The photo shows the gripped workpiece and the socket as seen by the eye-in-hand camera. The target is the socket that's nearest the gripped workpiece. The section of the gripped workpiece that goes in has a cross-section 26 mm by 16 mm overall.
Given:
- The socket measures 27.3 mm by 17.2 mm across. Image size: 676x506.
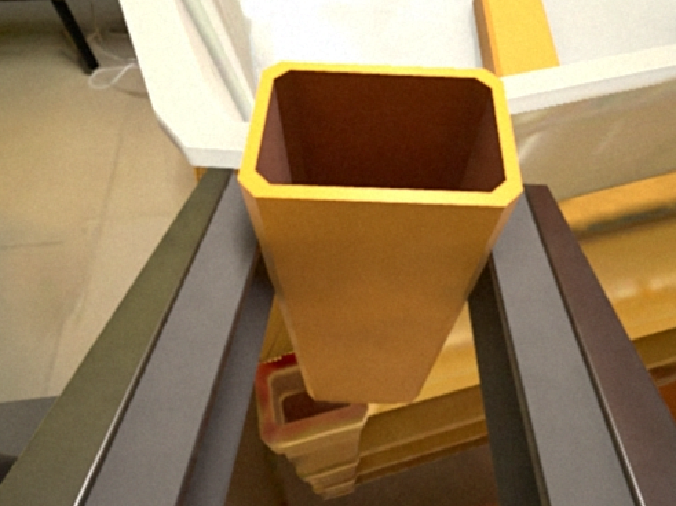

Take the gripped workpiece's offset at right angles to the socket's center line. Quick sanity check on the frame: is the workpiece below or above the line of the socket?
Above

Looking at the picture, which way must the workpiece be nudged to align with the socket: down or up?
Down

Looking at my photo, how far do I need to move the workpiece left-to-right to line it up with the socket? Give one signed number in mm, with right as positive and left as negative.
-18.0 mm

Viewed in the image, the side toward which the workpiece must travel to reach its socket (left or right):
Left

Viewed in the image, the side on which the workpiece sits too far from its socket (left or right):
Right

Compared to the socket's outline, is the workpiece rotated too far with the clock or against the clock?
with
